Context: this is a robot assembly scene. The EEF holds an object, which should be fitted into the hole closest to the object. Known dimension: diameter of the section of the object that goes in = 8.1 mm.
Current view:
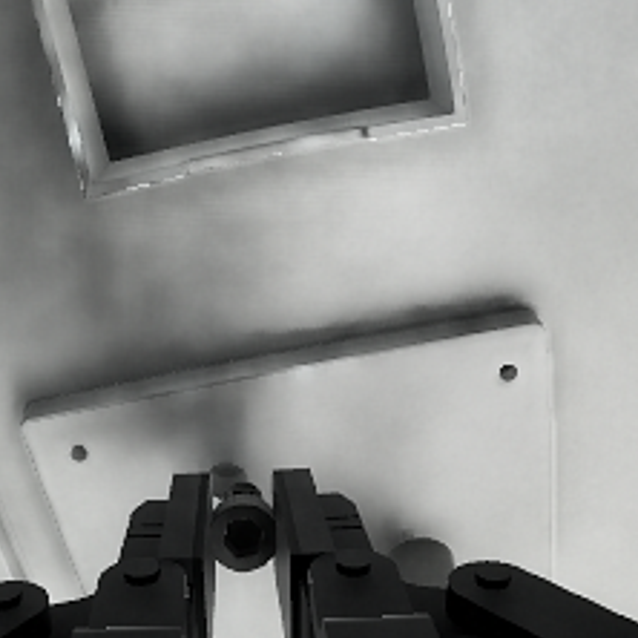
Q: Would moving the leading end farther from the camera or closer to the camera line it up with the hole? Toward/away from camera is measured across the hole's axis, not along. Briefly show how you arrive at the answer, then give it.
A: Leading end at [243, 500], hole at [226, 481]
Gap along the axis ≈ 4.0 mm
Pushed straight in, it lands at [243, 490]
Its miss has a component of 8.3 px farther from the camera
Scale that way ≈ 3.99 px/mm
Offset = 8.3 / 3.99 = 2.1 mm
Final answer: closer
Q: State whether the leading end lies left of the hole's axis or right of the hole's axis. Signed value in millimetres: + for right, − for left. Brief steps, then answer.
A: Leading end at [243, 500], hole at [226, 481]
Gap along the axis ≈ 4.0 mm
Pushed straight in, it lands at [243, 490]
Its miss has a component of 16.6 px right
Scale that way ≈ 4.72 px/mm
Offset = 16.6 / 4.72 = 3.5 mm
Final answer: +3.5
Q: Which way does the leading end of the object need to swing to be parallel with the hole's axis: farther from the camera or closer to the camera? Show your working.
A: If it were straight, the object would be seen about 33° from end-on
It's seen about 14° from end-on
Its rear end leans 33 - 14 = 19° closer to the camera, so its leading end points farther from the camera
Final answer: closer
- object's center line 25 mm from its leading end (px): [243, 533]
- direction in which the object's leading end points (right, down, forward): [0.02, -0.17, 0.98]
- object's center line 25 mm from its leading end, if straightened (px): [243, 575]
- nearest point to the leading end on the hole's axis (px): [226, 492]
